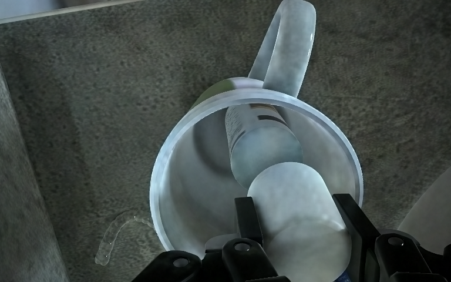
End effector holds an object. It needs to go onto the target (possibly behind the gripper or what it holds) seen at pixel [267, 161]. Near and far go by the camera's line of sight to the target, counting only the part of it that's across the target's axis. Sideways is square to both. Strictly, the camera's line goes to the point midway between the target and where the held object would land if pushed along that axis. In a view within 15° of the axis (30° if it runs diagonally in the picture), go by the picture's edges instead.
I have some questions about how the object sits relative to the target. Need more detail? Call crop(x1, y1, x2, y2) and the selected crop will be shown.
crop(180, 82, 380, 282)
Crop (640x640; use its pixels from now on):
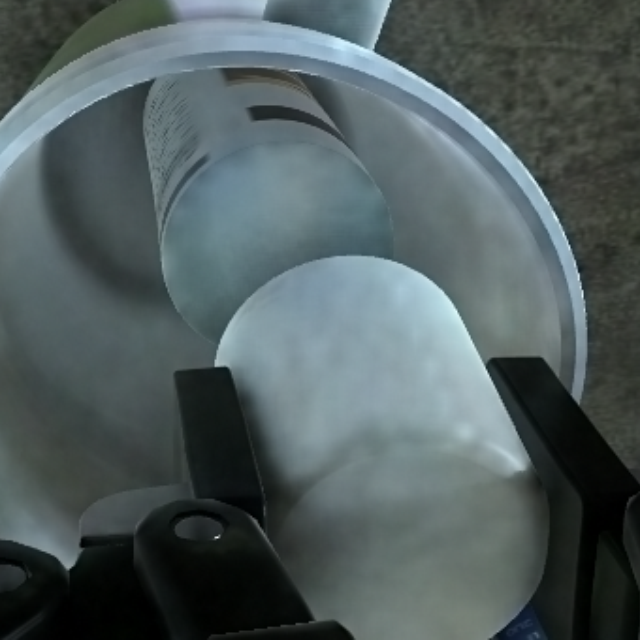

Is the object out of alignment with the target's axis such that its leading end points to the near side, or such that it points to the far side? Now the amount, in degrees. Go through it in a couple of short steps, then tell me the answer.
If it were straight, the object would be seen about 27° from end-on
It's seen about 32° from end-on
Its back end leans 32 - 27 = 5° to the far side, so its leading end points to the near side
Answer: Near side, 5°

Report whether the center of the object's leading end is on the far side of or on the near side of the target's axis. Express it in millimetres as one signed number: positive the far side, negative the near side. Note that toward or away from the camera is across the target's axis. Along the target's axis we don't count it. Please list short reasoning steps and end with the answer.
Leading end at (340, 367), target at (278, 254)
Gap along the axis ≈ 19.4 mm
Pushed straight on, it lands at (318, 312)
Its miss has a component of 68.6 px to the far side
Scale that way ≈ 6.23 px/mm
Offset = 68.6 / 6.23 = 11.0 mm
Answer: 11.0

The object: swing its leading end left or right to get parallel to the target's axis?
Left

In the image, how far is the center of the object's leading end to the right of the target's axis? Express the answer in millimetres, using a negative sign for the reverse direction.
2.3

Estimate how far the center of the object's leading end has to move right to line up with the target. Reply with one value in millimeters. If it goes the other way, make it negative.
-2.3
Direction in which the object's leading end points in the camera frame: [-0.03, -0.39, 0.92]
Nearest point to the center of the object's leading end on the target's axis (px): (297, 304)
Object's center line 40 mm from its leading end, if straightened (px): (405, 527)
